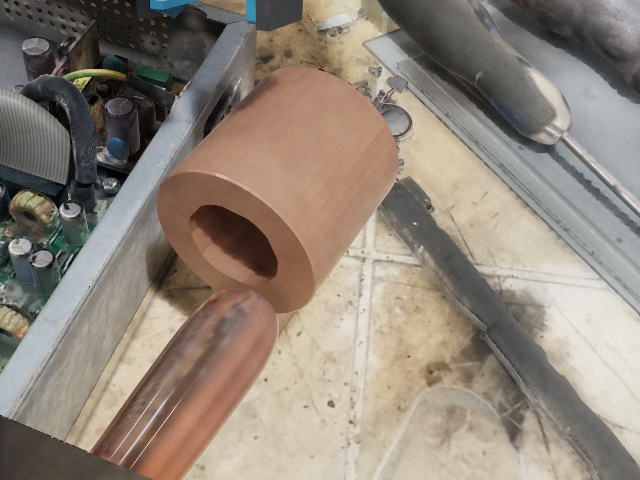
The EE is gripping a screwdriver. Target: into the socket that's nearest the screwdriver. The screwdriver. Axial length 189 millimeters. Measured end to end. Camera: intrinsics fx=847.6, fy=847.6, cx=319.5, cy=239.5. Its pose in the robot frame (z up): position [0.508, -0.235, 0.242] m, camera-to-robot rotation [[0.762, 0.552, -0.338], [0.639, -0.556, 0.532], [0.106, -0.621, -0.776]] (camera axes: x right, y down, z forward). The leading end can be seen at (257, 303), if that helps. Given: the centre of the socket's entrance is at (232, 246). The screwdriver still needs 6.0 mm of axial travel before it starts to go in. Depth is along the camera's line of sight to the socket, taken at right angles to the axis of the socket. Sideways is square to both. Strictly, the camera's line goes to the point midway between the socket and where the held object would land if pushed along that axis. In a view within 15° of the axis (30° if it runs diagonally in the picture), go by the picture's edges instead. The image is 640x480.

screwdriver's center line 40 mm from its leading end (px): (169, 420)
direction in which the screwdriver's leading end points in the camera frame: [0.48, -0.66, 0.58]
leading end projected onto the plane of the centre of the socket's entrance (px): (268, 288)
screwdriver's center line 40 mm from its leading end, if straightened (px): (168, 419)
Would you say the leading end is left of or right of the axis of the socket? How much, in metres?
right, 0.0146 m
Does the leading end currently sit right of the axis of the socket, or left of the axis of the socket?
right
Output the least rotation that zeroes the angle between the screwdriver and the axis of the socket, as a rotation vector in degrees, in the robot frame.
[0, 0, 0]
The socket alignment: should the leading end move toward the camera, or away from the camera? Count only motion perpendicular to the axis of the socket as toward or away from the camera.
toward
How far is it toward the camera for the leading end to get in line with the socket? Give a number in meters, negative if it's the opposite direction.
0.0053
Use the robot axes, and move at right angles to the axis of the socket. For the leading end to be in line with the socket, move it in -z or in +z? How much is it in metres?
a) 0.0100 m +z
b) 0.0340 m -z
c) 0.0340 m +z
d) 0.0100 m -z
a
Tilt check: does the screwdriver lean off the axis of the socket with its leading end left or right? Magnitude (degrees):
left, 1°
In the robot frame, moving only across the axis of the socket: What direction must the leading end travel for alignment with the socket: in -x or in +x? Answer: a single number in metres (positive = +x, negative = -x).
-0.0117
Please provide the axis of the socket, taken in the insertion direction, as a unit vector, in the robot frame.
[-0.18, 0.98, 0.00]
